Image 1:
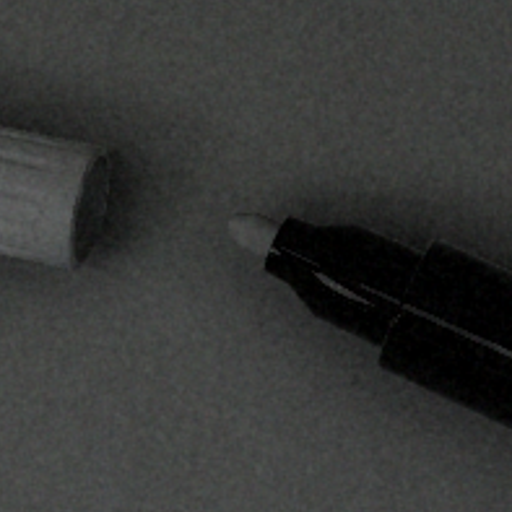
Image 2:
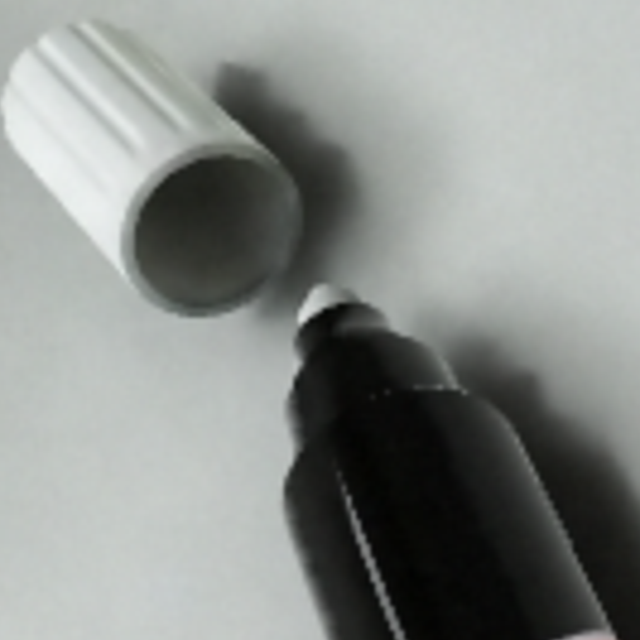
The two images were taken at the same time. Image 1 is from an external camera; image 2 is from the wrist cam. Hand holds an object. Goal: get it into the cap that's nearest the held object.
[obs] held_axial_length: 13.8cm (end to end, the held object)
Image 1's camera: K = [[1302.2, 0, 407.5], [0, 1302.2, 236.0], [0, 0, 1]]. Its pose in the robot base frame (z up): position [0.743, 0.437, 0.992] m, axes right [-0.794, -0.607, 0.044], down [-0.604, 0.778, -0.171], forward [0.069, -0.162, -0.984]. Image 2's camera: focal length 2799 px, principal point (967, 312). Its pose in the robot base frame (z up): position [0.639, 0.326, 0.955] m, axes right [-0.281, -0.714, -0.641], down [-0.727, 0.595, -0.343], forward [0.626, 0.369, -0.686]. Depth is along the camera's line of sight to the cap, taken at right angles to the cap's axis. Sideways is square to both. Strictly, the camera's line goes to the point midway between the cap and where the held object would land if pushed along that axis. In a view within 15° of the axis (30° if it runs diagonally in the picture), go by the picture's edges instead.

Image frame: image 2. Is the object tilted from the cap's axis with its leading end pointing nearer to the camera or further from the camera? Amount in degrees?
nearer, 2 degrees
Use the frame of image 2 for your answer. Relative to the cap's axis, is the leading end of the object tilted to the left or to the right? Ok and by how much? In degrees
right, 13 degrees
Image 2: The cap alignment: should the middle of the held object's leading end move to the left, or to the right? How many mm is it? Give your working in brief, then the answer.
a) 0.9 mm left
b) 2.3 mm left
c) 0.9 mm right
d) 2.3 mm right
Leading end at (322, 292), cap at (214, 232)
Gap along the axis ≈ 14.1 mm
Pushed straight in, it lands at (243, 214)
Its miss has a component of 33.5 px to the right
Scale that way ≈ 14.35 px/mm
Offset = 33.5 / 14.35 = 2.3 mm
Final answer: b
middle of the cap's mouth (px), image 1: (91, 209)
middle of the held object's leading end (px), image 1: (227, 220)
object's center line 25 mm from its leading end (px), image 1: (439, 317)
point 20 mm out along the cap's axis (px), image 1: (276, 248)
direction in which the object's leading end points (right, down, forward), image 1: [-0.91, -0.41, 0.08]
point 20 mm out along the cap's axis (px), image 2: (326, 347)
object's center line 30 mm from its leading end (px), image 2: (441, 573)
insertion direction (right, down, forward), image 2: [-0.56, -0.40, 0.72]
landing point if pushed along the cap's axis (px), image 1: (98, 193)
